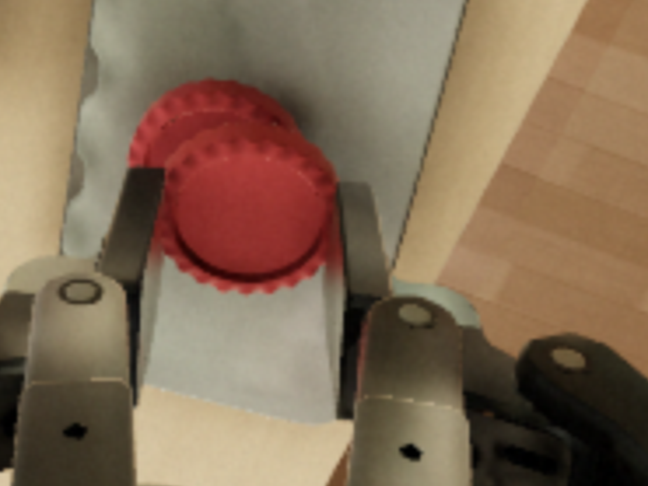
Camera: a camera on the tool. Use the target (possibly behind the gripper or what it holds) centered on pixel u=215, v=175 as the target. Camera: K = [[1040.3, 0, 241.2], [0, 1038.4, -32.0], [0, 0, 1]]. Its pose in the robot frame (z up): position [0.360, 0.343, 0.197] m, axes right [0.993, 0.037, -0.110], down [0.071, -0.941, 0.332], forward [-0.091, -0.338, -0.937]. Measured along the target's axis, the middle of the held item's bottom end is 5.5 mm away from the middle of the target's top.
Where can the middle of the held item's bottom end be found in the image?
(249, 198)

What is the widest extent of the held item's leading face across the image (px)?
186 px

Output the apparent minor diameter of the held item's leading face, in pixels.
151 px

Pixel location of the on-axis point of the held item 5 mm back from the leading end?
(248, 216)

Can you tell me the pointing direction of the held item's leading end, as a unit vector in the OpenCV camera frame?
[0.03, -0.41, 0.91]

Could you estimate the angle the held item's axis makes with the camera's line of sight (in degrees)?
37.0 deg

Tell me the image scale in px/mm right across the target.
5.6

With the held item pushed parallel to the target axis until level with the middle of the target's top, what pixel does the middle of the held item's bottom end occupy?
(252, 181)

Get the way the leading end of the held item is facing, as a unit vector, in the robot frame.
[-0.08, 0.08, -0.99]

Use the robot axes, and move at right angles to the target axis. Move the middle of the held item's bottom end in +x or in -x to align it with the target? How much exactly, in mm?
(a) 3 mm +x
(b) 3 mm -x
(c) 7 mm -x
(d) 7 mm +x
c

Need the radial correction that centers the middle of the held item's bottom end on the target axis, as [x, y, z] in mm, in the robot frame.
[-6.6, 0.7, 0.0]

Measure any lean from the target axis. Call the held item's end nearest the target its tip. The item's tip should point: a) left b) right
b

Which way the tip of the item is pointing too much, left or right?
It points too much to the left.

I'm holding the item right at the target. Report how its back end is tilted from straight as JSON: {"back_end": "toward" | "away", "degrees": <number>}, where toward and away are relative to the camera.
{"back_end": "away", "degrees": 4.0}

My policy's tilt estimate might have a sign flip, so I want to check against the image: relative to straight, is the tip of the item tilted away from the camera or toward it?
The tip is tilted toward the camera.

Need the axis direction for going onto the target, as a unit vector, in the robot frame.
[0.00, 0.00, -1.00]
